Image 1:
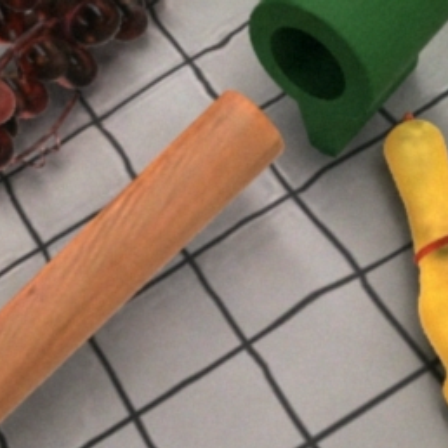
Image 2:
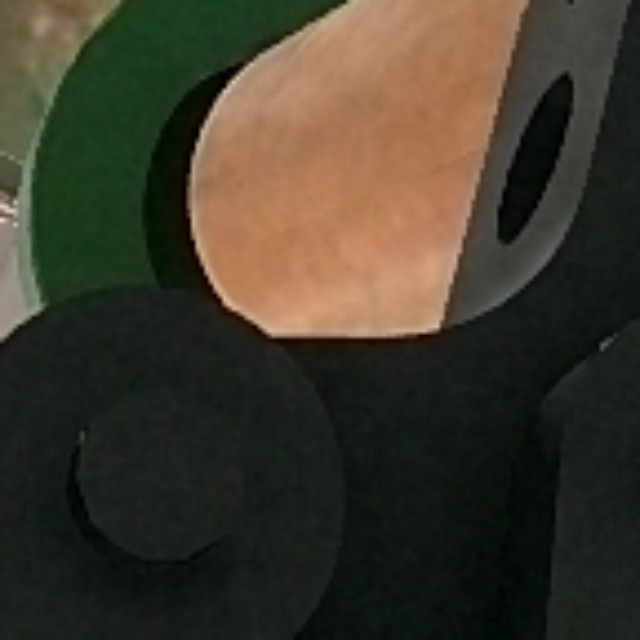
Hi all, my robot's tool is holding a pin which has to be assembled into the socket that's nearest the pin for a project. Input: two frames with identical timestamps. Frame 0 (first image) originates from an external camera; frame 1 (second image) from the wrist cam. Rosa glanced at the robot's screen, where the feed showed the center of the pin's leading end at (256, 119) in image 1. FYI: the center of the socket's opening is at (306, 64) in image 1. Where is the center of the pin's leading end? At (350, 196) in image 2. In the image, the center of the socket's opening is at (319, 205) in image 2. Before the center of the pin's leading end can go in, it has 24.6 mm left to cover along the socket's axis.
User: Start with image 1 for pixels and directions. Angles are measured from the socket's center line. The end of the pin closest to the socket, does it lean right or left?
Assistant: It leans right.
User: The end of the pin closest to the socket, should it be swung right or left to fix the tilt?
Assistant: It should be swung left.
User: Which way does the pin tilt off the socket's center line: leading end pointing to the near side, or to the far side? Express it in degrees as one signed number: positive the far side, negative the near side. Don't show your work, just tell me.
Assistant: -9
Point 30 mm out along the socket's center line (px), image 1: (244, 131)
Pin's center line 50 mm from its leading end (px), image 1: (140, 231)
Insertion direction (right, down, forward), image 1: [0.67, -0.73, 0.13]
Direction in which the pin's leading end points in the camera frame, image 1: [0.72, -0.69, -0.02]
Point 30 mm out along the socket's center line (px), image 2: (359, 193)
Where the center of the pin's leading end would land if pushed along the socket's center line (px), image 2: (318, 205)
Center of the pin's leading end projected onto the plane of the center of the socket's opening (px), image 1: (306, 64)
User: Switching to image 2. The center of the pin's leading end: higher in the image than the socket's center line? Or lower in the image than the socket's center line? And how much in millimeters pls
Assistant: 0.0 mm
